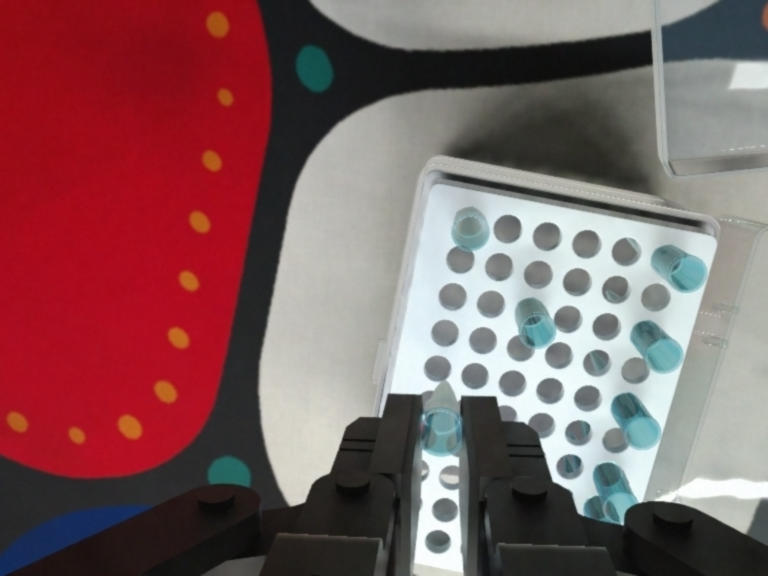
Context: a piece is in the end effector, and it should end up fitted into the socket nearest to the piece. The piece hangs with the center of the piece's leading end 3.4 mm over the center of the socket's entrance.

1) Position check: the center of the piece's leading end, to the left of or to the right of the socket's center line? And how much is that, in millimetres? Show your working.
Leading end at [444, 382], socket at [437, 368]
Gap along the axis ≈ 3.4 mm
Pushed straight in, it lands at [444, 378]
Its miss has a component of 7.2 px right
Scale that way ≈ 3.6 px/mm
Offset = 7.2 / 3.6 = 2.0 mm
So: Right, 2.0 mm
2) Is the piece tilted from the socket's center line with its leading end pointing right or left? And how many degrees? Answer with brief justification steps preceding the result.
Leading end at [444, 382]
50 mm back along its center line: [442, 412]
If it were straight, that would be at [444, 464]
The difference has a component of 3.2 px left
At about 4.71 px/mm, that's 3.2 / 4.71 = 0.7 mm
Its rear end leans asin(0.7 / 50) = 1° that way, so its leading end points right
So: Right, 1 degree
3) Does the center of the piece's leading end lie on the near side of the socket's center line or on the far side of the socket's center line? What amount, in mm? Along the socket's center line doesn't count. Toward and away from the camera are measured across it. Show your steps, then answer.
Leading end at [444, 382], socket at [437, 368]
Gap along the axis ≈ 3.4 mm
Pushed straight in, it lands at [444, 378]
Its miss has a component of 9.3 px to the far side
Scale that way ≈ 3.4 px/mm
Offset = 9.3 / 3.4 = 2.7 mm
So: Far side, 2.7 mm
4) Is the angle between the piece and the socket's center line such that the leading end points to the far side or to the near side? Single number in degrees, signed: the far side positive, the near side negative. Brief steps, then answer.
If it were straight, the piece would be seen about 20° from end-on
It's seen about 7° from end-on
Its rear end leans 20 - 7 = 13° to the near side, so its leading end points to the far side
So: 13
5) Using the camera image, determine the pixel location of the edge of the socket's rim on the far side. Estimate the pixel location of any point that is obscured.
[437, 381]
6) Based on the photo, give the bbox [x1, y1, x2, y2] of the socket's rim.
[424, 355, 451, 381]
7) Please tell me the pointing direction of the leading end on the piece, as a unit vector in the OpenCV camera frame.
[0.09, -0.01, 1.00]
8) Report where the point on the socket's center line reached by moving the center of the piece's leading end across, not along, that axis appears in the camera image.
[437, 372]
